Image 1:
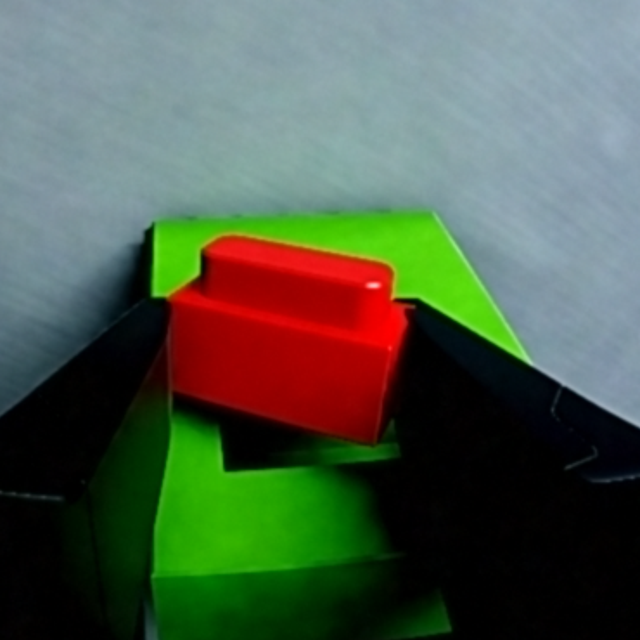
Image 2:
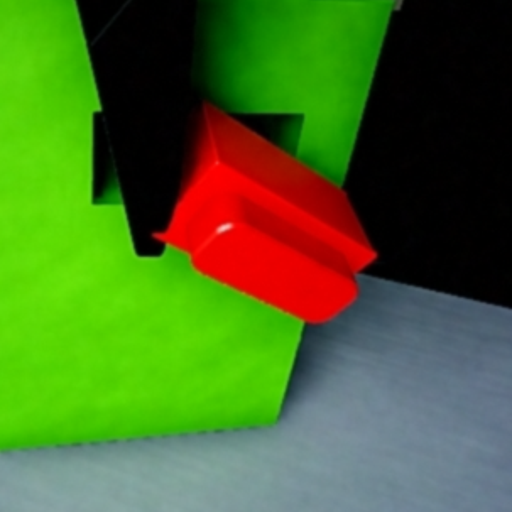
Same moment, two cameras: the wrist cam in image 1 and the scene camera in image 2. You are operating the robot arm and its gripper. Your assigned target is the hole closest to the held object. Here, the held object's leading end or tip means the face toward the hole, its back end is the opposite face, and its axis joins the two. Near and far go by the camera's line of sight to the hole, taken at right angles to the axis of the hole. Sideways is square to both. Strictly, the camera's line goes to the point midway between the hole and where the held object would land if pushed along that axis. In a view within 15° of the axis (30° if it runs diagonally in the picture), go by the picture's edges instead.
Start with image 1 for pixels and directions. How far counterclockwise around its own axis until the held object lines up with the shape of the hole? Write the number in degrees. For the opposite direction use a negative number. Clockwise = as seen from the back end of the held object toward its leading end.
31
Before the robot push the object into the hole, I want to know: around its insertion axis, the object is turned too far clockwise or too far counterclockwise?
Too far clockwise
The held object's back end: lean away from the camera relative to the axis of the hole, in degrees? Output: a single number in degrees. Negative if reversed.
10
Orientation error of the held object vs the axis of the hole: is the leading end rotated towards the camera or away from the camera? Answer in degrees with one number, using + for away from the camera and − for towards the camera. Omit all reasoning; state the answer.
-10
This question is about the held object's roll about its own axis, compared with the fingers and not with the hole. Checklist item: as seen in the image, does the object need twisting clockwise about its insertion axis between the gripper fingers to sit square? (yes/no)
No
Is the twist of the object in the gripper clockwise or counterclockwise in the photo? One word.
clockwise
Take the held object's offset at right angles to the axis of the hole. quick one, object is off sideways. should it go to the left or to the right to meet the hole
to the right
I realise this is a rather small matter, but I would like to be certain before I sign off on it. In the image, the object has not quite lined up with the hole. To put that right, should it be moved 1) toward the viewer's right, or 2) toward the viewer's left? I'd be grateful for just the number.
1
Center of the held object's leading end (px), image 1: [284, 395]
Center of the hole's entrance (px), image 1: [332, 425]
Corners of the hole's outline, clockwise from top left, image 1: [216, 397], [424, 383], [453, 452], [224, 471]
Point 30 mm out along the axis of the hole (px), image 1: [349, 255]
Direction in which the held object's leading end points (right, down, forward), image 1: [-0.02, 0.94, 0.34]
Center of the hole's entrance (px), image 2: [197, 160]
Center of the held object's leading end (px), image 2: [250, 181]
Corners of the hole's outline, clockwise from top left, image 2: [92, 110], [305, 113], [285, 202], [91, 205]
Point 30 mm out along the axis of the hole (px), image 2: [246, 265]
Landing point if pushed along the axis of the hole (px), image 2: [240, 164]
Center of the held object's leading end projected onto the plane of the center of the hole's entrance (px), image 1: [282, 425]
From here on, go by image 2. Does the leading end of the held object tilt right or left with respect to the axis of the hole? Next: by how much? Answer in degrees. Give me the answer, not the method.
7° right
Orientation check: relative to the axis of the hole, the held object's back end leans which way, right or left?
Left
